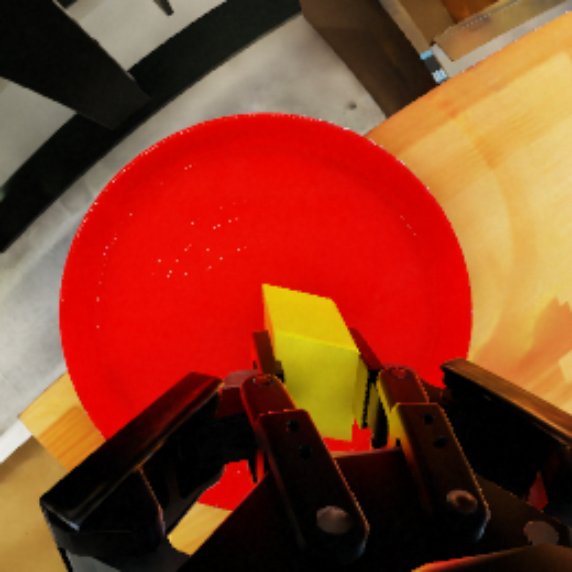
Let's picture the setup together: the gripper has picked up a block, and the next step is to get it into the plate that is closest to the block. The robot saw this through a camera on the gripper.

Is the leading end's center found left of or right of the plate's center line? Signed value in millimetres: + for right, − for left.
13

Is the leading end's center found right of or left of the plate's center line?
Right

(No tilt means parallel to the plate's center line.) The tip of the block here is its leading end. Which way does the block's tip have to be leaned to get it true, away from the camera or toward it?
Away

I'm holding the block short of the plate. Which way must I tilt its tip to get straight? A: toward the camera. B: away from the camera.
B

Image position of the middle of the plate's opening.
[268, 336]

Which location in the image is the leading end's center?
[299, 335]

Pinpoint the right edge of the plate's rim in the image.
[467, 295]

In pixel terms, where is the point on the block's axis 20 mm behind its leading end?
[307, 361]

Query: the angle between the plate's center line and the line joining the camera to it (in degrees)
16.1

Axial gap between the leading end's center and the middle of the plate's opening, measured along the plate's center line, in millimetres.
Unclear from this far: probably 0 to 19 mm. A closer look would help.

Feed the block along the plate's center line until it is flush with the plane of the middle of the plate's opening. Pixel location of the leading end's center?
[297, 330]
